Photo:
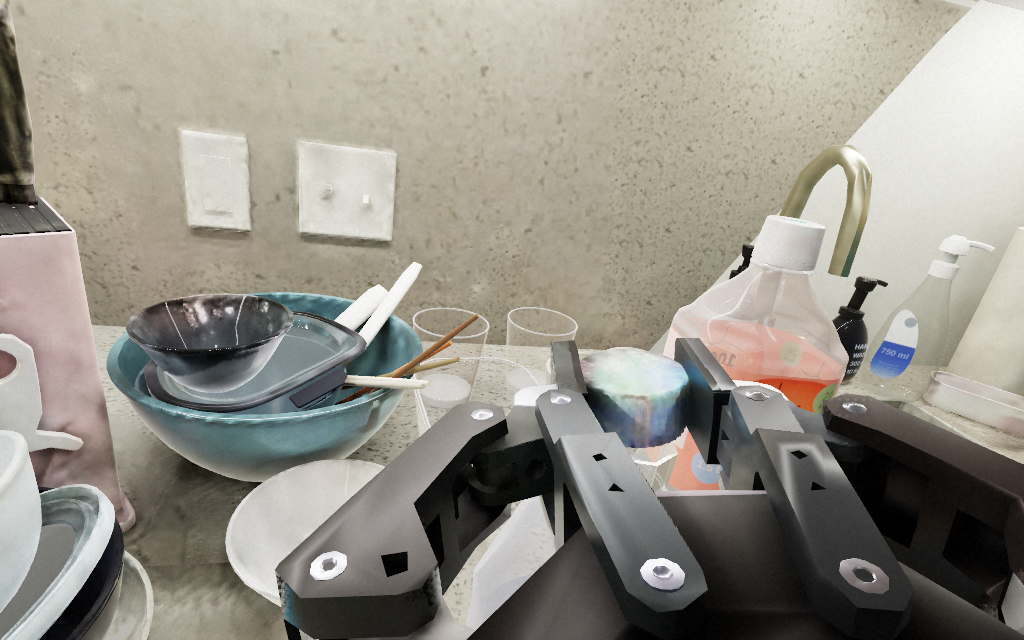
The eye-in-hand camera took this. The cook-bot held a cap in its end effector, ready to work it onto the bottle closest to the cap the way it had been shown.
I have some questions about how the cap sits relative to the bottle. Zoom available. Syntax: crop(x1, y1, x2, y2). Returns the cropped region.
crop(510, 330, 720, 540)
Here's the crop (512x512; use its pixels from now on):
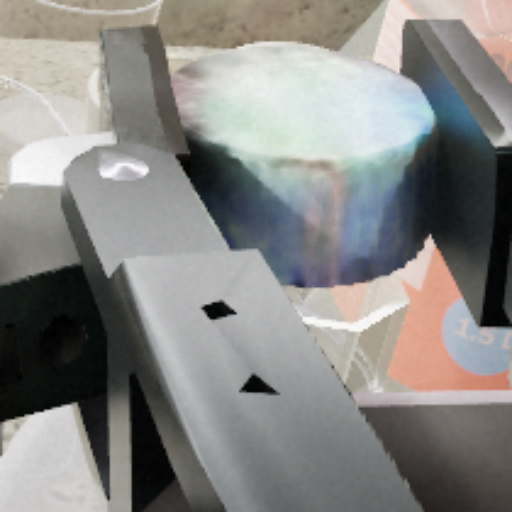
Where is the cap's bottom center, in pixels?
[288, 213]
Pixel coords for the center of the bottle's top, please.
[295, 259]
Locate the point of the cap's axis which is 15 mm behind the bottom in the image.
[295, 104]
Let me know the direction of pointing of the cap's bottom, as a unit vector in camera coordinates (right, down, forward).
[0.02, 0.94, 0.35]
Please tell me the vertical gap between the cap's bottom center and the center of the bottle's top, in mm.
5.3 mm
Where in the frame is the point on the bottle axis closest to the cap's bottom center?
[305, 224]
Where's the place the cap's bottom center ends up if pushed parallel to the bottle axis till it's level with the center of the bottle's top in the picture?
[279, 248]
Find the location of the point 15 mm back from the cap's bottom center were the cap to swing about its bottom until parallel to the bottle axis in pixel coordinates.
[316, 107]
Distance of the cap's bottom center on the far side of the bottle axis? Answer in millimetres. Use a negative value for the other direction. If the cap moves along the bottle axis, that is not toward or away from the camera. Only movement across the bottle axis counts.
1.4
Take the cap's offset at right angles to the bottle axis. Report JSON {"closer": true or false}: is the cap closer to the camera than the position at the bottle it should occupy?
{"closer": false}
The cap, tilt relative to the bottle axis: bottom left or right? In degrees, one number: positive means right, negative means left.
10
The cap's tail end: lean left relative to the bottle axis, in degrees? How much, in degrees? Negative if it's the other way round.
10
